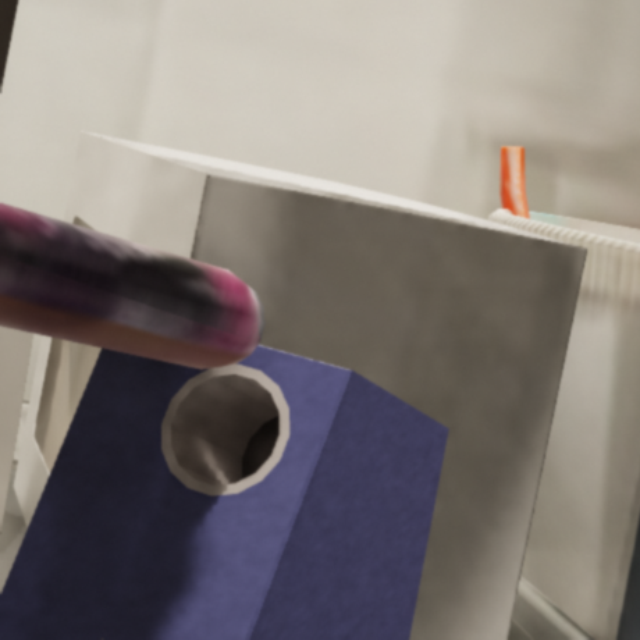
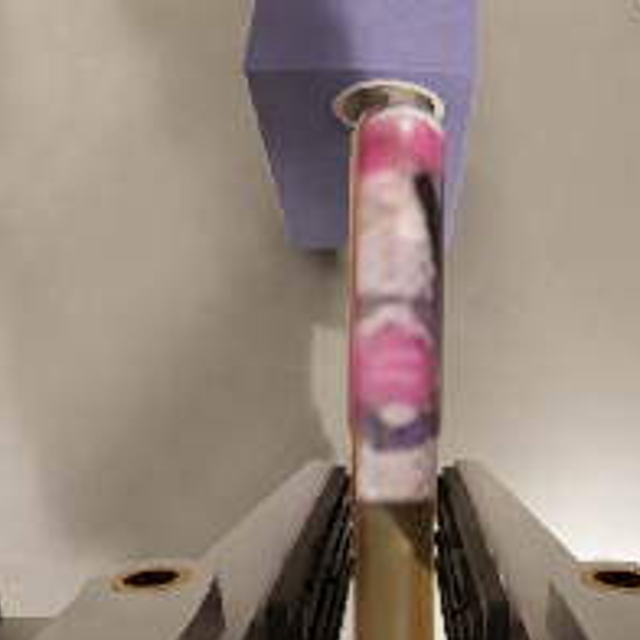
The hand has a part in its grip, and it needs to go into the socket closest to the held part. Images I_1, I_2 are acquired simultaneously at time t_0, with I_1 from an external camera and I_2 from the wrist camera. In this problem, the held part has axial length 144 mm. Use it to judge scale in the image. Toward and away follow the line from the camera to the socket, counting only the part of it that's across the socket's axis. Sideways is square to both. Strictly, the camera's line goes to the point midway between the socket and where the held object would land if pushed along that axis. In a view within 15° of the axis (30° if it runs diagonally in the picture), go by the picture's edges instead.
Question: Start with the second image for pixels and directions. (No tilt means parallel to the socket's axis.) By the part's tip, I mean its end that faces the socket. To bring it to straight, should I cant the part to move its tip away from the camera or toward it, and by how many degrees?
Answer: Tip away from the camera, 10°
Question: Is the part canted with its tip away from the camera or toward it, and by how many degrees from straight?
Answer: Tip toward the camera, 10°
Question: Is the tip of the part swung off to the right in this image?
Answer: No.
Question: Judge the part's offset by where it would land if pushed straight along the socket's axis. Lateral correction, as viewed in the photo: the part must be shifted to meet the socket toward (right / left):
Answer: Left
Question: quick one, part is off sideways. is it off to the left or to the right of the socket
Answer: to the right
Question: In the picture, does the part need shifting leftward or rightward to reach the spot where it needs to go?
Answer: It needs shifting leftward.
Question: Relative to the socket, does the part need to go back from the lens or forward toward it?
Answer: Back from the lens, 12.9 mm.
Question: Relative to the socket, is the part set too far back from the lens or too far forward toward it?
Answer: Too far forward toward the lens, 12.9 mm.
